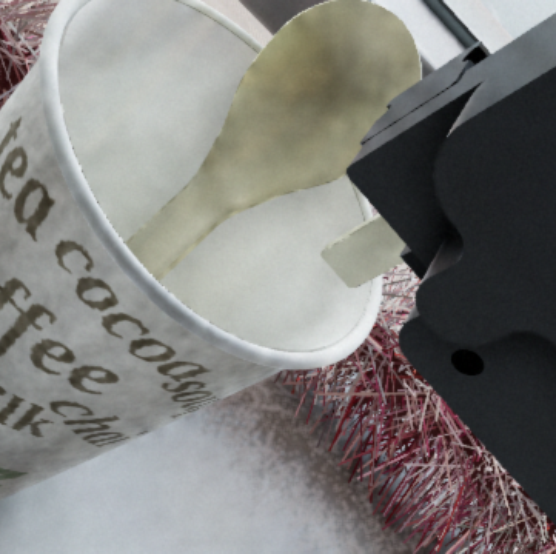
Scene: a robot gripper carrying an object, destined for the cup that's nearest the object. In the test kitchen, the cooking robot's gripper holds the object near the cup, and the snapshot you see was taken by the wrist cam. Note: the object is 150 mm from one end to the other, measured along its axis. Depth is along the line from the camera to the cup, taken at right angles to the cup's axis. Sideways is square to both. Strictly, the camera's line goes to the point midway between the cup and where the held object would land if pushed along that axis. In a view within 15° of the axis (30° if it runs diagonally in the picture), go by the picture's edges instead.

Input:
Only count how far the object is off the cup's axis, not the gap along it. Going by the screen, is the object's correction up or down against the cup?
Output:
The correction is up on the screen.
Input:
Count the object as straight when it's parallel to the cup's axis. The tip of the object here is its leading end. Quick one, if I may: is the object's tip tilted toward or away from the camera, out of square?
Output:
Away
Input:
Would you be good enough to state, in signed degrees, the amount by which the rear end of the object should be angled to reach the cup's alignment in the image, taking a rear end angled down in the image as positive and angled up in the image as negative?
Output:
-3°
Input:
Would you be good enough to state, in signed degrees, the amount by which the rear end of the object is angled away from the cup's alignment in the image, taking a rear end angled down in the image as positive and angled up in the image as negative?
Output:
+3°
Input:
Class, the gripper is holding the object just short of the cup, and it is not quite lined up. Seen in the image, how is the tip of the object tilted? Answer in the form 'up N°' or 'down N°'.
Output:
up 3°
